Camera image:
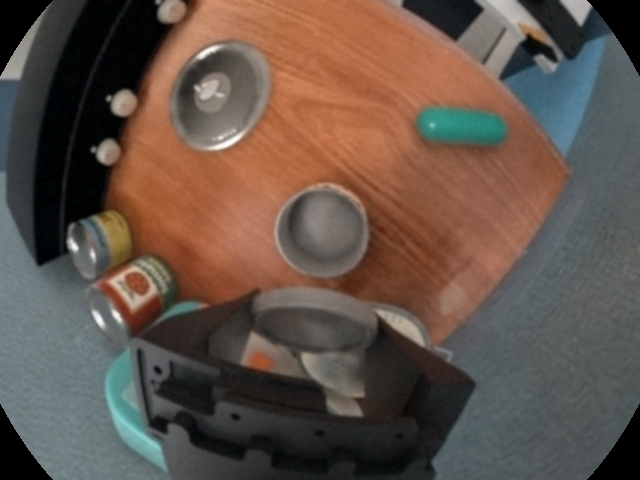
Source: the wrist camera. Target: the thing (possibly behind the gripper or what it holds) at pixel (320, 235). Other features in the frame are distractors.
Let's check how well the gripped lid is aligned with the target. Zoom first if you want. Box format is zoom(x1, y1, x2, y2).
zoom(210, 150, 500, 440)
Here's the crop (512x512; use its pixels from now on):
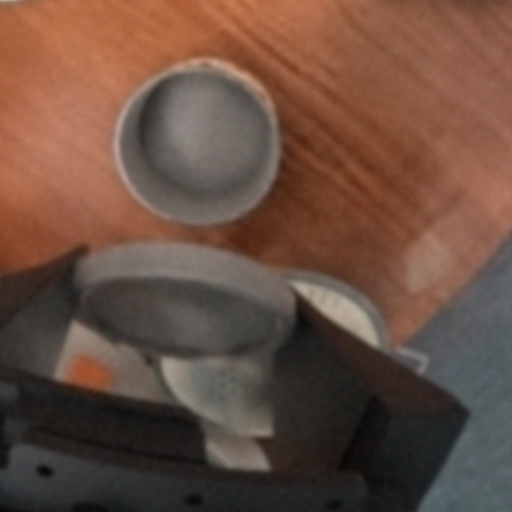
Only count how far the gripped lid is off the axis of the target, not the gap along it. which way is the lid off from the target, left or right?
right
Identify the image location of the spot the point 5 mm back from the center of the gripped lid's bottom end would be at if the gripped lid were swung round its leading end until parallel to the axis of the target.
(180, 309)
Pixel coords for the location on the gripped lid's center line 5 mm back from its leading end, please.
(181, 314)
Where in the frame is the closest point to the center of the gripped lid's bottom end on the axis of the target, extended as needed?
(174, 198)
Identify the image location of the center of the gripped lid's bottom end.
(183, 299)
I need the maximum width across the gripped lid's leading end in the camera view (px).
220 px
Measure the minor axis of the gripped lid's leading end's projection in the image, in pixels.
95 px
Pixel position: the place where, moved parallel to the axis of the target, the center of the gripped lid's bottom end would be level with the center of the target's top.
(201, 232)
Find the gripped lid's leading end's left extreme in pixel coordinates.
(75, 276)
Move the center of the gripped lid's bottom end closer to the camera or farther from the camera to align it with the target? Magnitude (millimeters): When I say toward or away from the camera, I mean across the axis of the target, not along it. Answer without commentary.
closer, 31.5 mm
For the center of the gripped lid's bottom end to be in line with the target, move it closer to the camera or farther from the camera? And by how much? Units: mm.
closer, 31.5 mm
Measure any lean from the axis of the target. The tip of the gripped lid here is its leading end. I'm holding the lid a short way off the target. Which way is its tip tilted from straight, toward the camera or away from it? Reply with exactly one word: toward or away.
toward
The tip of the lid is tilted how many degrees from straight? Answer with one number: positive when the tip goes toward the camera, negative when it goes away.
+27°
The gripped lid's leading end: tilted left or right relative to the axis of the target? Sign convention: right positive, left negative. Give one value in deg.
-8
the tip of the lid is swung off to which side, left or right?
left
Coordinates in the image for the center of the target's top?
(195, 150)
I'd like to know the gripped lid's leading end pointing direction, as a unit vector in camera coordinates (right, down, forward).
[0.11, -0.72, 0.69]
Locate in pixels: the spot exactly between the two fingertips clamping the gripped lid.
(187, 283)
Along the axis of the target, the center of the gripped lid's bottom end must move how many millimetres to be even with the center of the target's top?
45.5 mm
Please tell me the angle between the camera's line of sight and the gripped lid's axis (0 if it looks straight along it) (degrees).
65°
